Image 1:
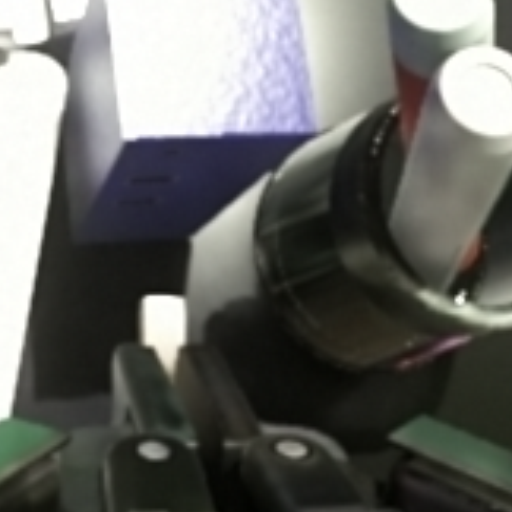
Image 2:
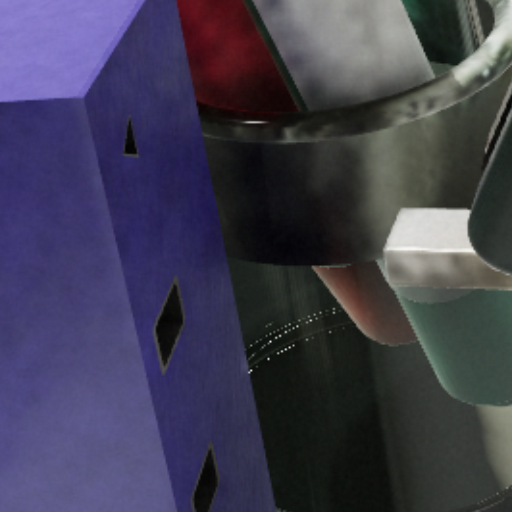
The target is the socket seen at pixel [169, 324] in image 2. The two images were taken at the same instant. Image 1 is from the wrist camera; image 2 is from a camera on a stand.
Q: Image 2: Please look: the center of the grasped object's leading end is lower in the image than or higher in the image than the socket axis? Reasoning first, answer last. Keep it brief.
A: Leading end at (393, 246), socket at (169, 324)
Gap along the axis ≈ 23.2 mm
Pushed straight in, it lands at (147, 253)
Its miss has a component of 71.6 px up in the image
Scale that way ≈ 10.49 px/mm
Offset = 71.6 / 10.49 = 6.8 mm
=> higher

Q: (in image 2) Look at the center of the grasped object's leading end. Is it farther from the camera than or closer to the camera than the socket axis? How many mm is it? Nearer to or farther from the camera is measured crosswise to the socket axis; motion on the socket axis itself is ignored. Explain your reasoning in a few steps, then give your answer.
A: Image 2: leading end at (393, 246), socket at (169, 324)
Image 1: leading end at (163, 298), socket at (152, 179)
Let g be the gap along the axis, d the offset away from image 2's camera, and s the offset downward in image 2
s ≈ -6.8 mm
In image 2 it looks 20.2 mm out along the axis: 0.96 g + 0.3 d + 0.01 s = 20.2
In image 1 it looks -0.1 mm across the axis (right is positive): 0.73 d - 0.68 s = -0.1
Solving: g = 23.1 mm, d = -6.5 mm
=> closer, 6.5 mm

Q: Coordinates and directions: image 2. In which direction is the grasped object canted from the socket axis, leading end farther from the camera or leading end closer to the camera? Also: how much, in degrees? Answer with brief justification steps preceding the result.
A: If it were straight, the grasped object would be seen about 81° from end-on
It's seen about 77° from end-on
Its rear end leans 81 - 77 = 4° closer to the camera, so its leading end points farther from the camera
=> farther, 4°

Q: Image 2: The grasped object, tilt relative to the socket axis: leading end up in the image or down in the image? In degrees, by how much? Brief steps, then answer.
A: Leading end at (393, 246)
10 mm back along its center line: (506, 249)
If it were straight, that would be at (507, 242)
The difference has a component of 7.0 px down in the image
At about 11.5 px/mm, that's 7.0 / 11.5 = 0.6 mm
Its rear end leans asin(0.6 / 10) = 3° that way, so its leading end points up in the image
=> up, 3°

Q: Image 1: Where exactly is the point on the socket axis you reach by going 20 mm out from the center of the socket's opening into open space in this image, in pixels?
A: (162, 286)

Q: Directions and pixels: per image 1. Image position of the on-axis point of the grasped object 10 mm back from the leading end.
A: (162, 355)

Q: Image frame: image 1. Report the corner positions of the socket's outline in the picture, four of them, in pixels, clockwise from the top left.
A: (132, 178), (176, 176), (172, 181), (128, 183)

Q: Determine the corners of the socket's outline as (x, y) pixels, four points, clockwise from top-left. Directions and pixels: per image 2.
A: (175, 281), (183, 320), (164, 369), (155, 328)

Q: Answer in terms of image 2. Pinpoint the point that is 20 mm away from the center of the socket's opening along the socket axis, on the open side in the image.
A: (373, 321)

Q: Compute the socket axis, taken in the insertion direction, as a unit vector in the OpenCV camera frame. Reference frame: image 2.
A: [-0.94, 0.07, 0.33]

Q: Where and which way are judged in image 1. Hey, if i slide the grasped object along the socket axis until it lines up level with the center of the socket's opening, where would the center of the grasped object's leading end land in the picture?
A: (151, 168)

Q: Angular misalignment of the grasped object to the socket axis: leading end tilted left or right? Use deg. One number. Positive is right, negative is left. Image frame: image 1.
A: 5

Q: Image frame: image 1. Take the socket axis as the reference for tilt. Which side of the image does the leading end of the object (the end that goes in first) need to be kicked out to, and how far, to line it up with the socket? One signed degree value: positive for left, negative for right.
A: 5°
